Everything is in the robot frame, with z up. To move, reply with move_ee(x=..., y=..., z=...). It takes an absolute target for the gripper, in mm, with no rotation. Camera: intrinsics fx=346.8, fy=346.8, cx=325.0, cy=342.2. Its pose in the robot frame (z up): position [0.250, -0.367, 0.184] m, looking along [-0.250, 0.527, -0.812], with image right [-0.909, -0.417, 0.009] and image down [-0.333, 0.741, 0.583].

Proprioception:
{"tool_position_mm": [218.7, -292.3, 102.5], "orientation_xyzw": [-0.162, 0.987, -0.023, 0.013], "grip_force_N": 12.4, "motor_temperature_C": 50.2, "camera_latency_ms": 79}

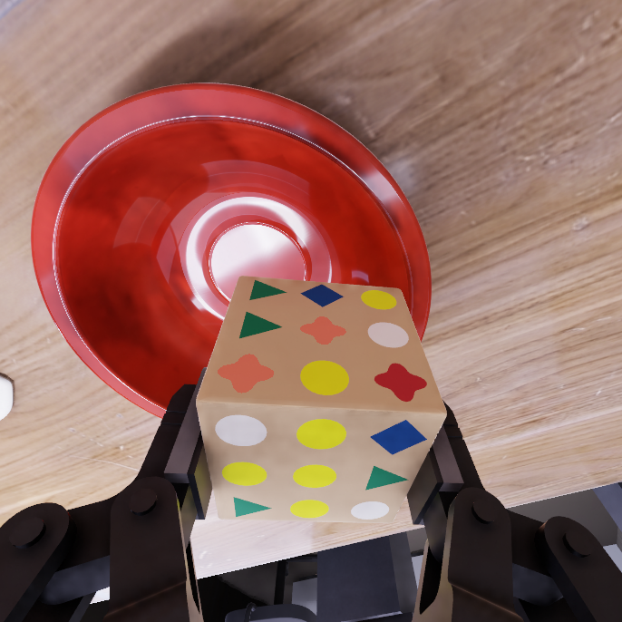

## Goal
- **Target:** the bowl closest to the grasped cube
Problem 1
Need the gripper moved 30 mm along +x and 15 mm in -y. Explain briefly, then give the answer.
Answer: Now at [218.7, -292.3, 102.5]
Move by [30.0, -15.0, 0.0]
x: 218.7 + 30.0 = 248.7
y: -292.3 - 15.0 = -307.3
z: 102.5 + 0.0 = 102.5
Answer: move_ee(x=248.7, y=-307.3, z=102.5)

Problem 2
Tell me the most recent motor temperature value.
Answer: 50.2 C
